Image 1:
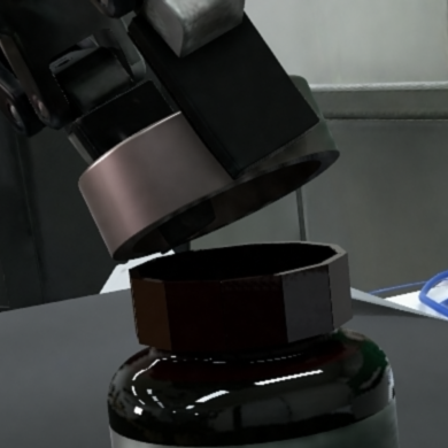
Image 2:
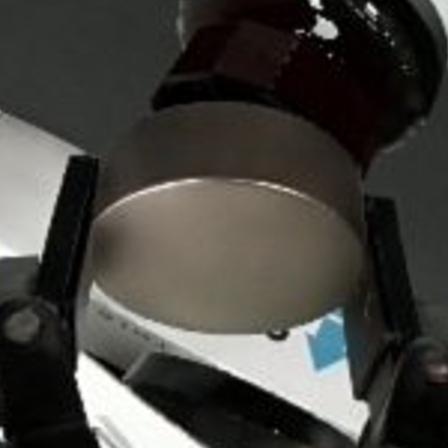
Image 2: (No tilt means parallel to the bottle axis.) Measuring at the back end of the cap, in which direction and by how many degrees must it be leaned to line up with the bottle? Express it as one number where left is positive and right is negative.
+20°
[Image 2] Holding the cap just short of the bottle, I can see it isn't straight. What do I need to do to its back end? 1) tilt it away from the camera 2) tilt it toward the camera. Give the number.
1
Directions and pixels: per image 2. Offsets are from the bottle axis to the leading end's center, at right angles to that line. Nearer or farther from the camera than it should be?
nearer
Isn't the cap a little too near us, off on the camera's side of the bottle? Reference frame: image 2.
Yes
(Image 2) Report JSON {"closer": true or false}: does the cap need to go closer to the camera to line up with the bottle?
{"closer": false}
